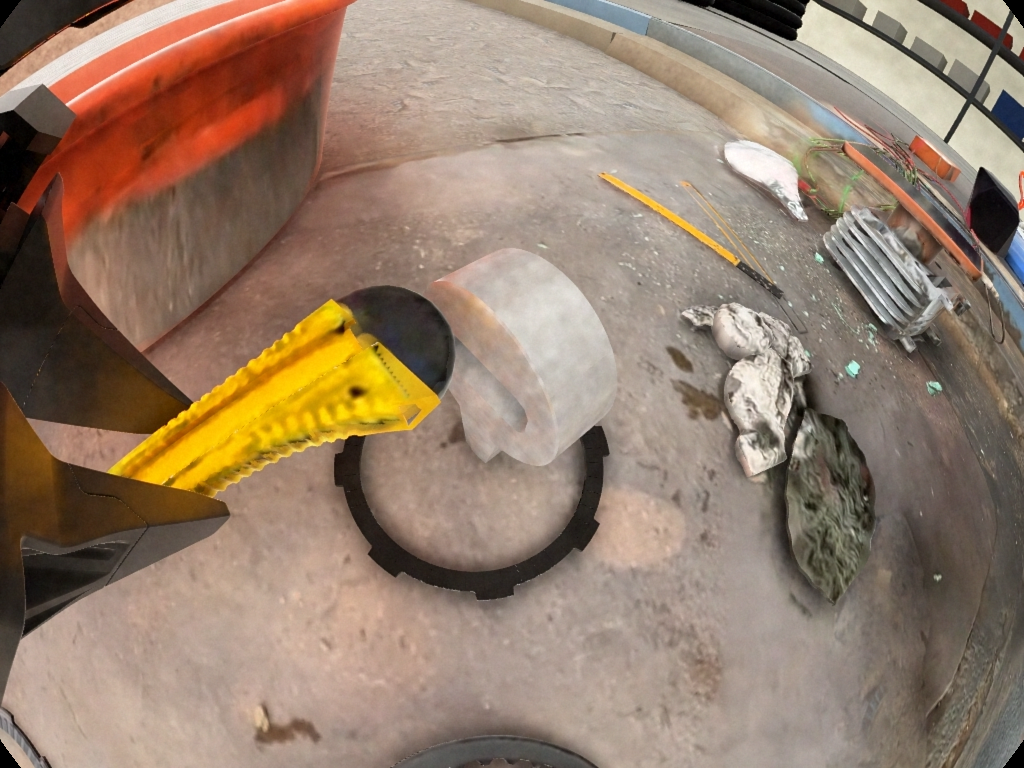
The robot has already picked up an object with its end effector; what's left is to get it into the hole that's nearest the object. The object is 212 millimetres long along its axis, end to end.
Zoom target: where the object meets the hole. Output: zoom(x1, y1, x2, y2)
zoom(130, 60, 640, 570)
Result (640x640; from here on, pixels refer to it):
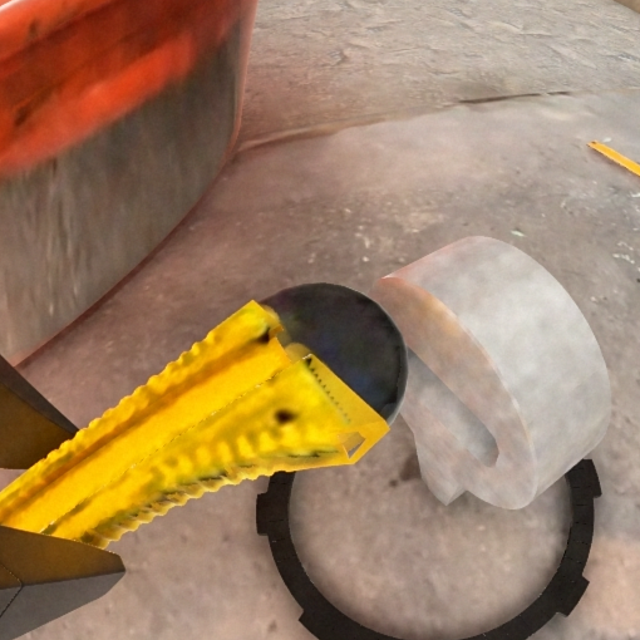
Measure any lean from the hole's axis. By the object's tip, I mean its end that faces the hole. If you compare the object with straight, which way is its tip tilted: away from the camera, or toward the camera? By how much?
Toward the camera, 6 degrees
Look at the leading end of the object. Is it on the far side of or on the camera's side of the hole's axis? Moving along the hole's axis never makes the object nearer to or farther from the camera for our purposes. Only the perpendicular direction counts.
camera's side
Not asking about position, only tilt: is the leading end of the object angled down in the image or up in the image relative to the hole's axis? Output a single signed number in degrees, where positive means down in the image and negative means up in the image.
+1
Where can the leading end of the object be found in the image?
(392, 324)
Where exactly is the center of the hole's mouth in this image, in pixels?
(439, 401)
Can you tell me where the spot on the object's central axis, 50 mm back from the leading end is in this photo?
(202, 437)
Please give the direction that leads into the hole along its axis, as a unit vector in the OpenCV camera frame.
[0.74, -0.52, 0.42]
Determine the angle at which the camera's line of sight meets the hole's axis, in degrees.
68°
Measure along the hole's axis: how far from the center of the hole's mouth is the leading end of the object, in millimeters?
4.5 mm
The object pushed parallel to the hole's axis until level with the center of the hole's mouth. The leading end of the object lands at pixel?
(408, 316)
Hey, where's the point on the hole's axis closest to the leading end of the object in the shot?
(426, 410)
